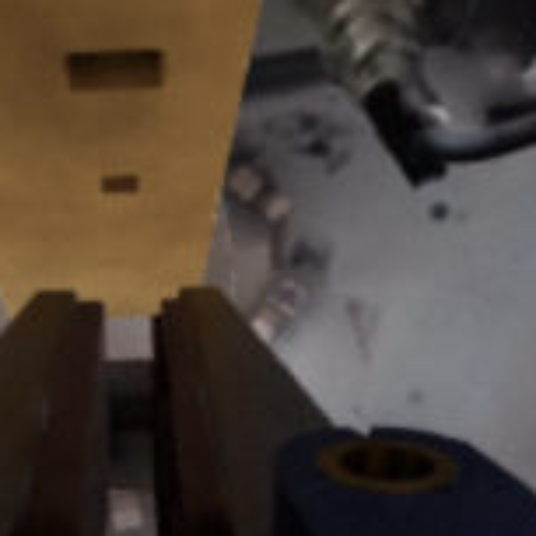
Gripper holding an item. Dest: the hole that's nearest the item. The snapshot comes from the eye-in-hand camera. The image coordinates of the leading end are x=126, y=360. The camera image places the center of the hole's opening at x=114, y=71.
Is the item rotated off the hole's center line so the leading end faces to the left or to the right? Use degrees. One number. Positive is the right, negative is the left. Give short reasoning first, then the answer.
Leading end at x=126, y=360
10 mm back along its center line: x=130, y=446
If it were straight, that would be at x=130, y=445
The difference has a component of 0.0 px to the left
At about 8.58 px/mm, that's 0.0 / 8.58 = 0.0 mm
Its rear end leans asin(0.0 / 10) = 0° that way
Final answer: 0
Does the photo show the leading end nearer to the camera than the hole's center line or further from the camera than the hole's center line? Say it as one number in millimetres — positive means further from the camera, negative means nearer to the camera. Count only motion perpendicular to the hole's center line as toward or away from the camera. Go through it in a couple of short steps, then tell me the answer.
Leading end at x=126, y=360, hole at x=114, y=71
Gap along the axis ≈ 33.3 mm
Pushed straight in, it lands at x=115, y=86
Its miss has a component of 15.6 px further from the camera
Scale that way ≈ 4.84 px/mm
Offset = 15.6 / 4.84 = 3.2 mm
Final answer: +3.2
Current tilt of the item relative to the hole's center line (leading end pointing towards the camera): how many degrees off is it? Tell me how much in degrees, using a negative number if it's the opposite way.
+4
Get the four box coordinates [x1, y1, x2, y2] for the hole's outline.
[58, 48, 169, 92]
